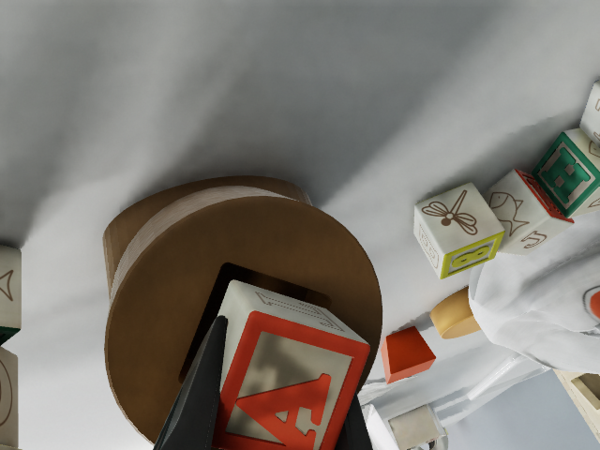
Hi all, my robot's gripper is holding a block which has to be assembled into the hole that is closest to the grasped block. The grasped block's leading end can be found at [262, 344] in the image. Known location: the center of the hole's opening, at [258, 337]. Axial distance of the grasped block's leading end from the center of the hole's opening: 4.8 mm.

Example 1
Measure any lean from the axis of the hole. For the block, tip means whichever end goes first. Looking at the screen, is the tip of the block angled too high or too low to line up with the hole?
Too low

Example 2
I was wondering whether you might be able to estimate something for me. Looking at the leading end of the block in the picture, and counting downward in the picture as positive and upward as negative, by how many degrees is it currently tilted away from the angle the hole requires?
+4°

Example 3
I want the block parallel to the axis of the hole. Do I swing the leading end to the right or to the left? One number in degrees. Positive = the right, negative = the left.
-3

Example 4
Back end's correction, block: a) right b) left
a

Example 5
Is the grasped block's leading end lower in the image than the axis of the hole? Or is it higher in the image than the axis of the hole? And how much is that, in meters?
0.0000 m

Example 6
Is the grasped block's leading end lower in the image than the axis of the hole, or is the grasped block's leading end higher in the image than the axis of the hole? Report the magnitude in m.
0.0000 m
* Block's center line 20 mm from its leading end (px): [280, 374]
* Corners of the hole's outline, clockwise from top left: [223, 260], [334, 296], [290, 406], [175, 383]
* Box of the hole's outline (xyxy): [175, 260, 334, 406]
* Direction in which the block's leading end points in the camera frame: [-0.29, -0.10, 0.95]
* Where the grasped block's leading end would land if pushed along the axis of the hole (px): [257, 337]
